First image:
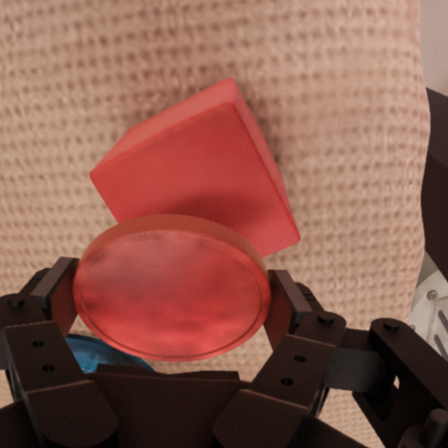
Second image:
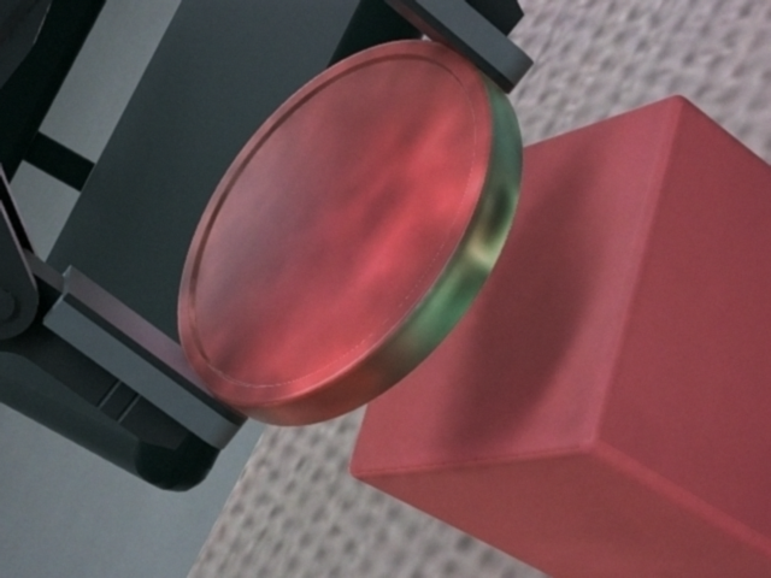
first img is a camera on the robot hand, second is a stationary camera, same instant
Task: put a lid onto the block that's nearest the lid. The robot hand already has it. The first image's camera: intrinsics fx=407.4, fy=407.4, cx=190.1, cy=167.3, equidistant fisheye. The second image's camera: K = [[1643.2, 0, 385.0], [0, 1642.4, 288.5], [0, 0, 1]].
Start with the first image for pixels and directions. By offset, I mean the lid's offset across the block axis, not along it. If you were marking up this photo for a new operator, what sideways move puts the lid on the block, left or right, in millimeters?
Right, 2.3 mm
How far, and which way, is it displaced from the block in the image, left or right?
2.3 mm left
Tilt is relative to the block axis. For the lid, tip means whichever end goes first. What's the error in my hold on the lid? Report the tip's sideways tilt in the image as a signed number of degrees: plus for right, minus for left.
-6.5°
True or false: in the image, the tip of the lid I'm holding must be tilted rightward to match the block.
True
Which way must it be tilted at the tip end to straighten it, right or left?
right
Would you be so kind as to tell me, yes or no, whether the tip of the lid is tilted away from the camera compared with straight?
No
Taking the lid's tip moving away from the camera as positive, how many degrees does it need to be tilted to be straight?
7.4°
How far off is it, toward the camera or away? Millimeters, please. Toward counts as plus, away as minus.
-15.0 mm
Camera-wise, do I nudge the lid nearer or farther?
nearer
